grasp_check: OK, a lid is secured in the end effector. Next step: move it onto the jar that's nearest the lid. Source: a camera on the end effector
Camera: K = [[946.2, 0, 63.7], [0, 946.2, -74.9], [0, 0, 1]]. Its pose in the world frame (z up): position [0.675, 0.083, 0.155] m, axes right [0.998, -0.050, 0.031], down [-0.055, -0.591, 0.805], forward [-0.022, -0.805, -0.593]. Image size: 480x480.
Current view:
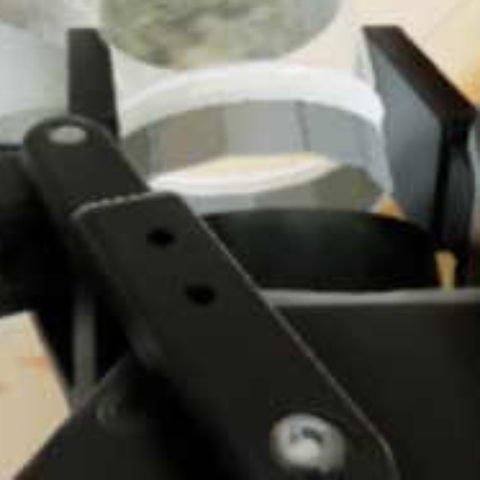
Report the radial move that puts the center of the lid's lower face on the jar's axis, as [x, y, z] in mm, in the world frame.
[-0.7, -0.7, 0.0]
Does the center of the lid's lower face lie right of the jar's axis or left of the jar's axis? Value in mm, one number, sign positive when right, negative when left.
1
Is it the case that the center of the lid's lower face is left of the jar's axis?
No
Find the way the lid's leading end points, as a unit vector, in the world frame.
[0.02, 0.06, -1.00]
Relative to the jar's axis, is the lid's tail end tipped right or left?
Left
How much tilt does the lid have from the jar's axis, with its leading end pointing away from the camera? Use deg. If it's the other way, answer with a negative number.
-3
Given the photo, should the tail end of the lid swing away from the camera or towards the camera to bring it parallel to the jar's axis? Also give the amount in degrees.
Towards, 3°
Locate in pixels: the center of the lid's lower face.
[260, 255]
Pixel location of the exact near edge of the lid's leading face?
[253, 208]
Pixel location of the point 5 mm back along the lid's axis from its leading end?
[264, 290]
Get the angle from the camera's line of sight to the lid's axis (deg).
77°
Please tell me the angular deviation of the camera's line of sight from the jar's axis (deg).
71°
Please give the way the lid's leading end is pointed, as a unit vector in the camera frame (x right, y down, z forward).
[-0.01, -0.84, 0.55]
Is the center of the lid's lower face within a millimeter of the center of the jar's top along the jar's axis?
No
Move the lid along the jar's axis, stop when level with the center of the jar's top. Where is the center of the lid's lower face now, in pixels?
[252, 205]
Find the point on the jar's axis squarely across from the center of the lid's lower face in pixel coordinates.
[255, 257]
